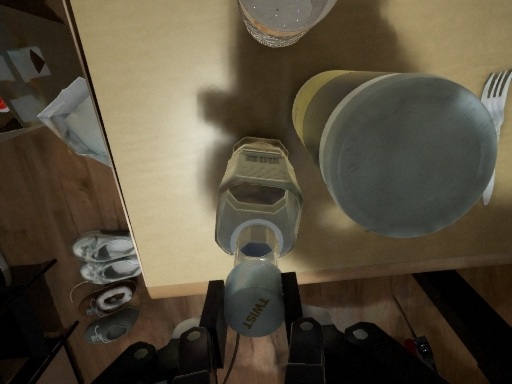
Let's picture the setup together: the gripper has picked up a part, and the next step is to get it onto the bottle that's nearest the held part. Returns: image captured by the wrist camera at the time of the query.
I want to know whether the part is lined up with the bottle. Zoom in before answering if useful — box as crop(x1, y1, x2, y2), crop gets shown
crop(210, 220, 340, 350)
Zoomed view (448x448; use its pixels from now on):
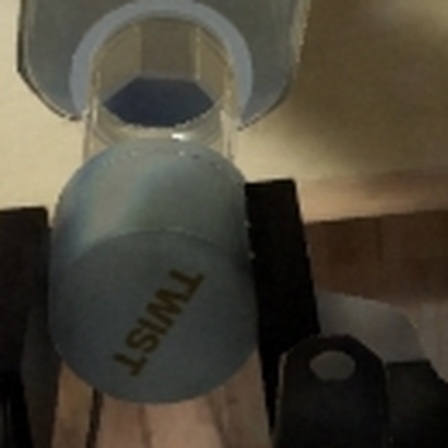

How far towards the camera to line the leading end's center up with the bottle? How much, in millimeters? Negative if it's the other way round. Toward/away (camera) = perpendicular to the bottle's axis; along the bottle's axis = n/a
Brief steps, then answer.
Leading end at (156, 228), bottle at (160, 140)
Gap along the axis ≈ 12.7 mm
Pushed straight on, it lands at (157, 182)
Its miss has a component of 41.1 px further from the camera
Scale that way ≈ 5.4 px/mm
Offset = 41.1 / 5.4 = 7.6 mm
Answer: 7.6

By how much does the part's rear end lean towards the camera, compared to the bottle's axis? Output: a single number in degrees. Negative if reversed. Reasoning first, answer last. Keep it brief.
If it were straight, the part would be seen about 35° from end-on
It's seen about 34° from end-on
Its rear end leans 35 - 34 = 1° nearer to the camera, so its leading end points further from the camera
Answer: 1

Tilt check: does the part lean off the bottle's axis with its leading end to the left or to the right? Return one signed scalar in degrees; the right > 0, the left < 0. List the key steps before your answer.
Leading end at (156, 228)
20 mm back along its center line: (154, 314)
If it were straight, that would be at (154, 315)
The difference has a component of 0.6 px to the right
At about 7.36 px/mm, that's 0.6 / 7.36 = 0.1 mm
Its rear end leans asin(0.1 / 20) = 0° that way
Answer: 0

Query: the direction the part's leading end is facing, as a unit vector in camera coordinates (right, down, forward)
[0.01, -0.32, 0.95]

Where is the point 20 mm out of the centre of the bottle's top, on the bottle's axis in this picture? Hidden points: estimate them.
(158, 213)

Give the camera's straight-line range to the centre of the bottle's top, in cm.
19.3 cm

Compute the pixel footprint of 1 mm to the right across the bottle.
6.3

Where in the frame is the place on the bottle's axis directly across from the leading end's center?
(159, 185)

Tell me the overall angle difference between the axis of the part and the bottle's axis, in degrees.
1 deg
